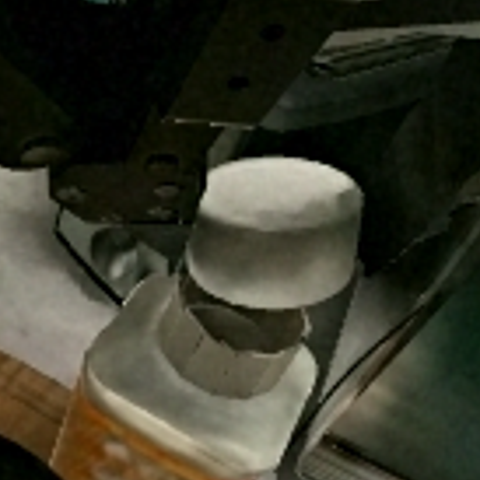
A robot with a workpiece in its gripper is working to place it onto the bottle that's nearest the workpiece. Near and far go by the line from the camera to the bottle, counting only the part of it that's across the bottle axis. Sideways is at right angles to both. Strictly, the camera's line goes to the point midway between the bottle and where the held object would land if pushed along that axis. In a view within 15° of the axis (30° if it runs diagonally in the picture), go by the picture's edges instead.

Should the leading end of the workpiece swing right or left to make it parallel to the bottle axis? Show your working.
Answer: Leading end at (268, 265)
20 mm back along its center line: (275, 193)
If it were straight, that would be at (303, 203)
The difference has a component of 29.1 px left
At about 4.18 px/mm, that's 29.1 / 4.18 = 7.0 mm
Its tail end leans asin(7.0 / 20) = 20° that way, so its leading end points right
Answer: left
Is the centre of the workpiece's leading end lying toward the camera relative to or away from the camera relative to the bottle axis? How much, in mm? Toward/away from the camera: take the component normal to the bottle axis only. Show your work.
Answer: Leading end at (268, 265), bottle at (244, 304)
Gap along the axis ≈ 8.6 mm
Pushed straight on, it lands at (255, 289)
Its miss has a component of 18.7 px away from the camera
Scale that way ≈ 2.37 px/mm
Offset = 18.7 / 2.37 = 7.9 mm
Answer: away, 7.9 mm
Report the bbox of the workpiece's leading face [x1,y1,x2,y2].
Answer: [187, 226, 352, 312]
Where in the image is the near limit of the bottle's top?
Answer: (221, 346)
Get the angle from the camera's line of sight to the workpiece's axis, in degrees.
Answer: 59 degrees
